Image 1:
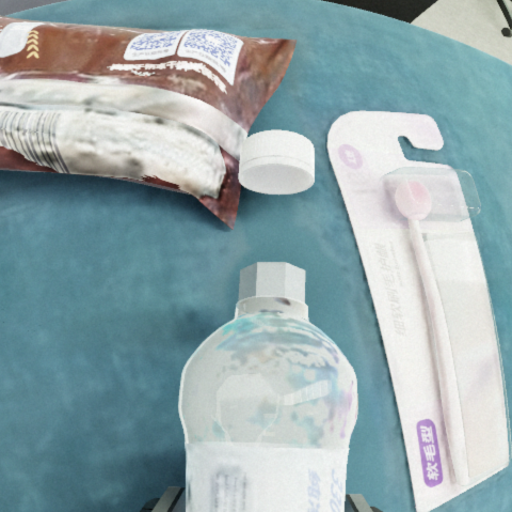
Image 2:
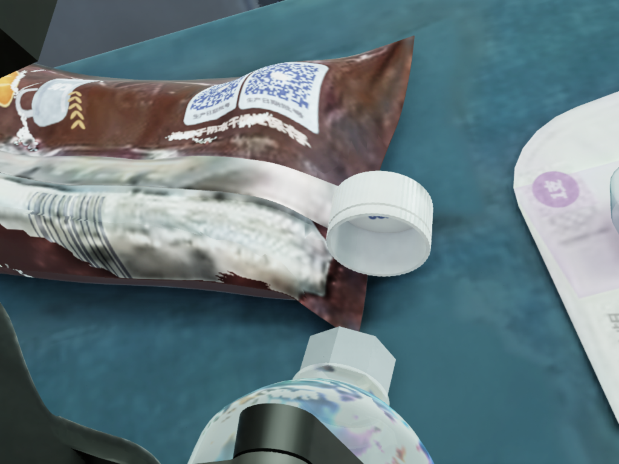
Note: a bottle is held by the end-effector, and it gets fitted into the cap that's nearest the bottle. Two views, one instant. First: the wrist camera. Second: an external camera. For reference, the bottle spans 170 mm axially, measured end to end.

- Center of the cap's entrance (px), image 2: (378, 245)
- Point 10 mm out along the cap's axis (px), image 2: (375, 273)
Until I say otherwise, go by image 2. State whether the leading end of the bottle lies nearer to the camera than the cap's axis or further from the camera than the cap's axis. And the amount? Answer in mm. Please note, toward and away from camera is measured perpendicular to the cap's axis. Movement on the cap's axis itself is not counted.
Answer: 5.8 mm nearer
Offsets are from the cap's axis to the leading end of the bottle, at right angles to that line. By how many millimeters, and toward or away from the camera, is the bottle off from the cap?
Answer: 5.8 mm toward the camera.
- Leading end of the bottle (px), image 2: (349, 358)
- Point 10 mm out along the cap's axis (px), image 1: (275, 201)
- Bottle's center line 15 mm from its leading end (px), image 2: (338, 402)
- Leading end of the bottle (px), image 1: (273, 274)
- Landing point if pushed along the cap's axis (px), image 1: (276, 172)
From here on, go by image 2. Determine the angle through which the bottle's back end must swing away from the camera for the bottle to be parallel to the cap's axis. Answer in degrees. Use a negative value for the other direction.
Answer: +8
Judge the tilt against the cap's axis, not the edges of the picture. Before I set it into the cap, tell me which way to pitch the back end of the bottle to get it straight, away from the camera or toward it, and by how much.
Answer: Away from the camera by 8°
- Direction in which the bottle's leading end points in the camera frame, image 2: [0.22, -0.68, 0.70]
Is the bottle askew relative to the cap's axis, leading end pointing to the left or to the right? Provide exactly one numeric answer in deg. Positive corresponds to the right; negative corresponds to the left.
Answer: +6
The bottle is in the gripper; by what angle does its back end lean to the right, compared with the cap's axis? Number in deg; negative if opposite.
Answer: -6
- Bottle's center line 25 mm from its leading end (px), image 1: (270, 339)
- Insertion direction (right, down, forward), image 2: [0.12, -0.78, 0.61]
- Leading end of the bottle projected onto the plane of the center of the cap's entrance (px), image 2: (365, 232)
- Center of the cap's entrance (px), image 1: (276, 180)
